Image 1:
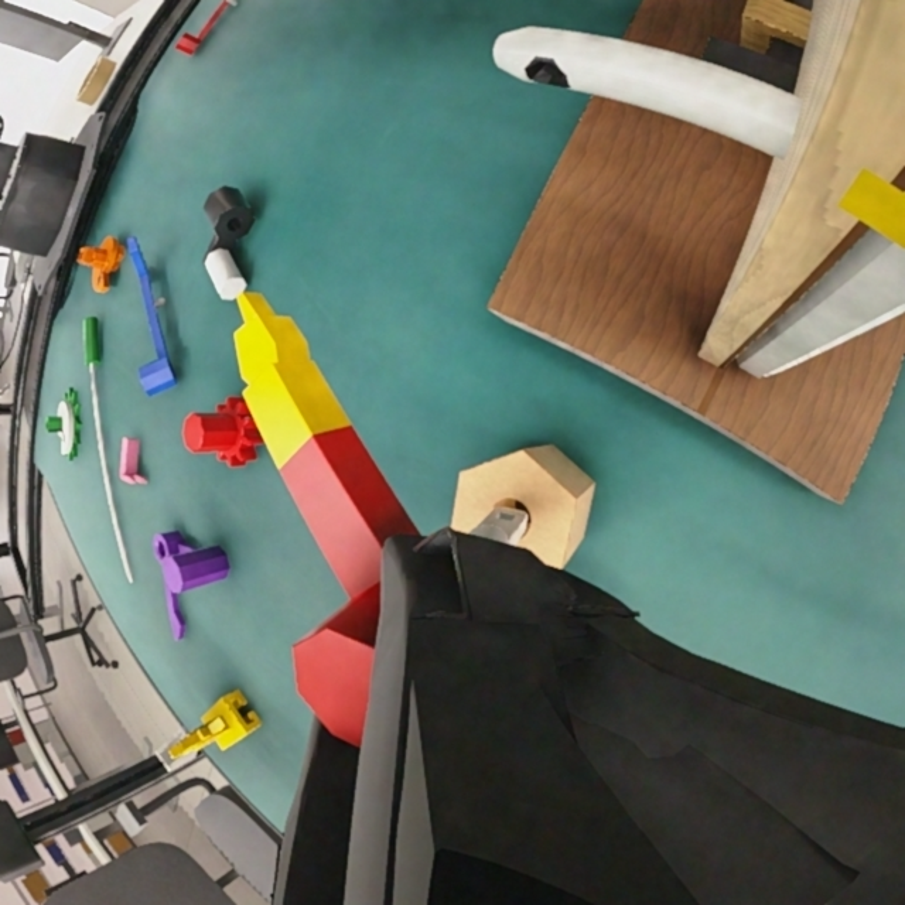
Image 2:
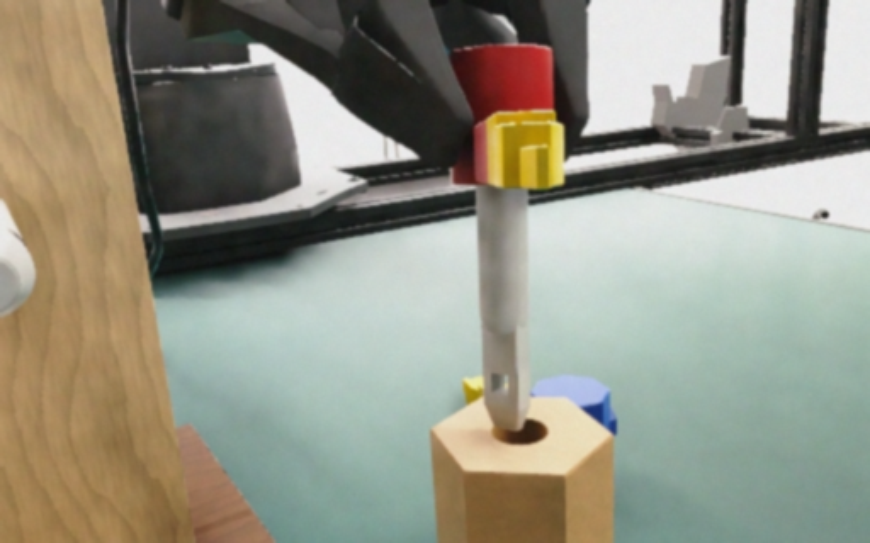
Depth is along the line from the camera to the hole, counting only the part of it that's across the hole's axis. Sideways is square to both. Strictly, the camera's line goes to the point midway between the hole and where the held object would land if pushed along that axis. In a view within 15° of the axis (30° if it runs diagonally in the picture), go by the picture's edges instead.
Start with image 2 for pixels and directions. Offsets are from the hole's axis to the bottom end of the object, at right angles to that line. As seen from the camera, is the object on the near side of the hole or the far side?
near

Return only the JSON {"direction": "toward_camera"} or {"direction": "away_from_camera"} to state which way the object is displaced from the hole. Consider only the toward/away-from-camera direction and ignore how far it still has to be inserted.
{"direction": "toward_camera"}

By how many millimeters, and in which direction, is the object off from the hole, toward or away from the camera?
1.2 mm toward the camera

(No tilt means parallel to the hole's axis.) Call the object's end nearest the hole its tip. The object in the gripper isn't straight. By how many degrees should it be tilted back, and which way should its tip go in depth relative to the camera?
8°, tip away from the camera

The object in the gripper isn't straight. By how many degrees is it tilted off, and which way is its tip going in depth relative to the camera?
8°, tip toward the camera

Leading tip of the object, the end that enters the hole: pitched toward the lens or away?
Toward the lens

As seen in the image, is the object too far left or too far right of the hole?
Too far left

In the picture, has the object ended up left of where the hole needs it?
Yes
